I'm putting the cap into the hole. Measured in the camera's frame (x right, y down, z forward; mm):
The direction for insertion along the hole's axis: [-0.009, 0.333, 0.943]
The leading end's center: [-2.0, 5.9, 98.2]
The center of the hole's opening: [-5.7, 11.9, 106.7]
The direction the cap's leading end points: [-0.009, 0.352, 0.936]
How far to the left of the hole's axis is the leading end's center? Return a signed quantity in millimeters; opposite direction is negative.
-4
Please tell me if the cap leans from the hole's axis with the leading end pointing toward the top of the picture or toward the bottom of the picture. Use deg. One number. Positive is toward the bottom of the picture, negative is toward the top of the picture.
1
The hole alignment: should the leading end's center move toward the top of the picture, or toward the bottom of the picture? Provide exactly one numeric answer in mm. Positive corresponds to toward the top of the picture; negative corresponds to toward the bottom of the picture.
-3
